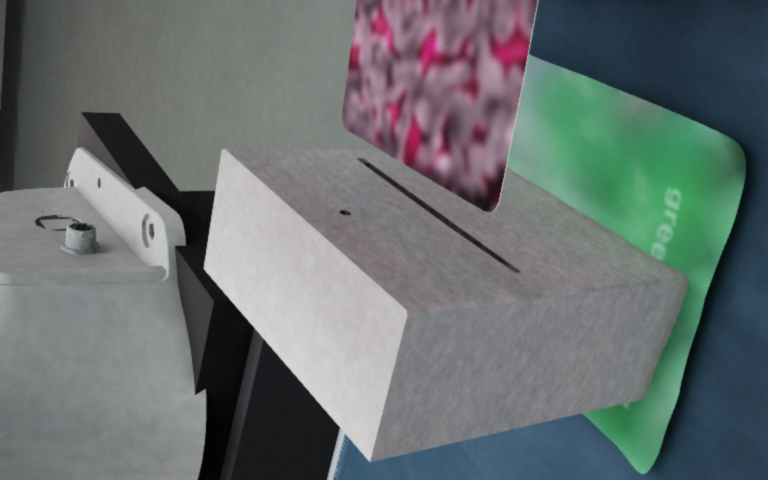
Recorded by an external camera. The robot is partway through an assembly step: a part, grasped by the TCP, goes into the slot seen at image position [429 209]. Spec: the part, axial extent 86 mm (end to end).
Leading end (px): (409, 166)
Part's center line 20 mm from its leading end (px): (422, 72)
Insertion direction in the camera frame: [-0.21, 0.90, 0.38]
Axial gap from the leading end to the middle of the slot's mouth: 16 mm
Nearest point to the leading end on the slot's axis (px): (445, 146)
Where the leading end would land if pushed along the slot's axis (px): (393, 235)

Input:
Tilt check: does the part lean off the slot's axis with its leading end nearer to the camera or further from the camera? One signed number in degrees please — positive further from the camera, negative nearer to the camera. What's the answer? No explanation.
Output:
1

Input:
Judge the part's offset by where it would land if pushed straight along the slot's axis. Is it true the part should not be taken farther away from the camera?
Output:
No

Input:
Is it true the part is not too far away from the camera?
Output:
Yes

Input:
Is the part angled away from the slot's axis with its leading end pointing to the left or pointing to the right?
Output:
Right
